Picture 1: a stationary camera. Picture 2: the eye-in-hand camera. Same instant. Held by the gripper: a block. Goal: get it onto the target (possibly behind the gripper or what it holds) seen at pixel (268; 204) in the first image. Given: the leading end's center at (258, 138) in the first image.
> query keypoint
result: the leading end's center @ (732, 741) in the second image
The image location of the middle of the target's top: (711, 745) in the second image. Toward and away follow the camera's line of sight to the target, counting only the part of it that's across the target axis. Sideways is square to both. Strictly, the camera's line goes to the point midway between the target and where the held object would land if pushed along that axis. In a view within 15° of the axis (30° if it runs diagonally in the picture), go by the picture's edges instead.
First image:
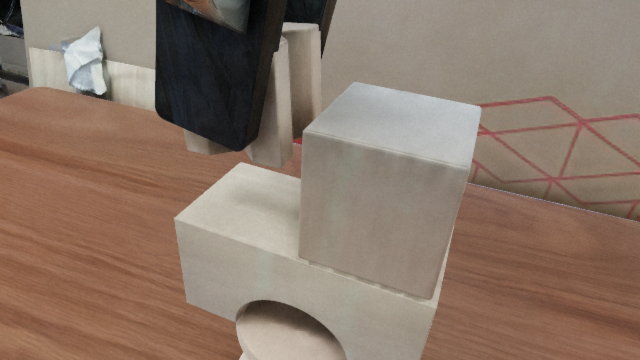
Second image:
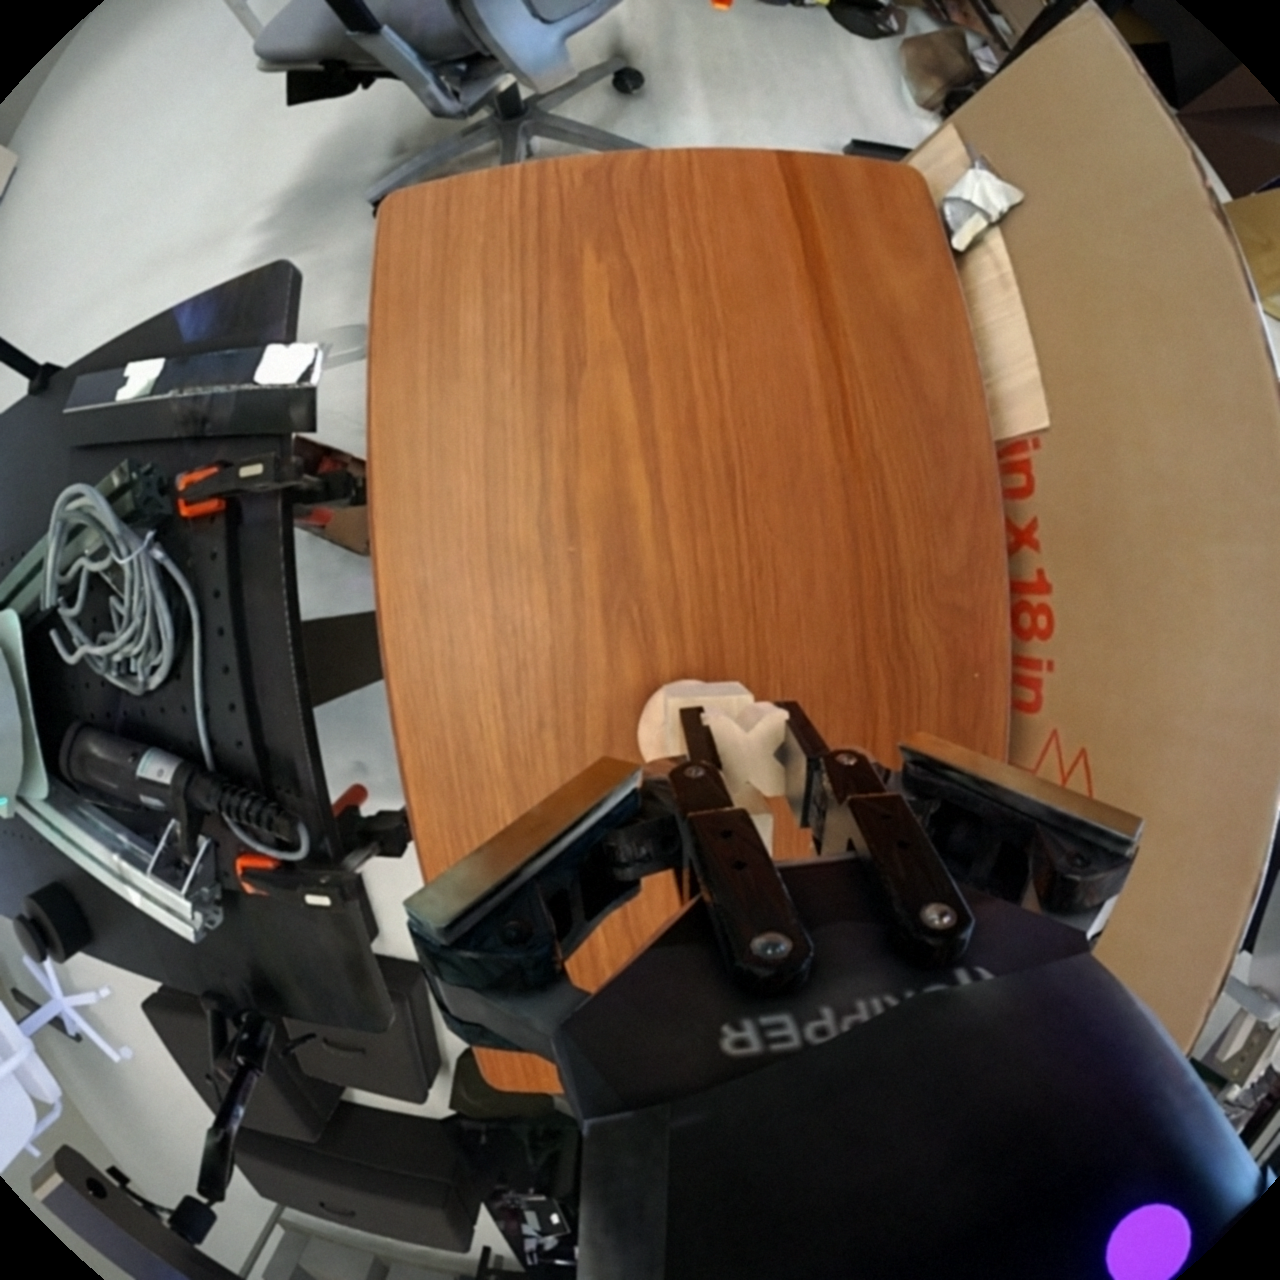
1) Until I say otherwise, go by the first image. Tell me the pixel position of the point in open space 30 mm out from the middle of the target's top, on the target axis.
(268, 87)
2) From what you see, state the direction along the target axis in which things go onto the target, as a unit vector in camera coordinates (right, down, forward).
[-0.07, 0.83, 0.55]
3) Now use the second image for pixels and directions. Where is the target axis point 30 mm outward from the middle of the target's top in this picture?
(723, 773)
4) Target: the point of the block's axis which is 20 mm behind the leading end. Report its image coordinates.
(744, 754)
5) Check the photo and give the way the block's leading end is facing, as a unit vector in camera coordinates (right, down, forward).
[-0.01, 0.00, 1.00]
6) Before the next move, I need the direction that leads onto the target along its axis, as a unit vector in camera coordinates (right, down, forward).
[0.01, -0.09, 1.00]
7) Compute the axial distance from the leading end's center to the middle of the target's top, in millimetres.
14.6 mm
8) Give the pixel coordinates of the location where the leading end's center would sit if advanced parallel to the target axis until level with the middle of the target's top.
(726, 730)
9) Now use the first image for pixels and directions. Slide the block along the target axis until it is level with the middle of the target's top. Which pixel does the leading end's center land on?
(259, 188)
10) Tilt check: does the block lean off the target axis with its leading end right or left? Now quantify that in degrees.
Right, 4°
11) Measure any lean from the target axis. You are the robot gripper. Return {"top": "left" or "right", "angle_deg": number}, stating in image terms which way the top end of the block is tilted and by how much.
{"top": "left", "angle_deg": 4}
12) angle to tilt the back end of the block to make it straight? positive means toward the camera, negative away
+3°
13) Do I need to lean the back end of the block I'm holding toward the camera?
Yes.
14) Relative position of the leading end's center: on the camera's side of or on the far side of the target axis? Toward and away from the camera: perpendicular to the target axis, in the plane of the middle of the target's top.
Far side
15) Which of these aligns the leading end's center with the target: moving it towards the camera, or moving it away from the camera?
Towards
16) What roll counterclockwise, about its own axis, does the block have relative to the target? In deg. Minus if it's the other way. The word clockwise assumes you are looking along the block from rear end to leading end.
0
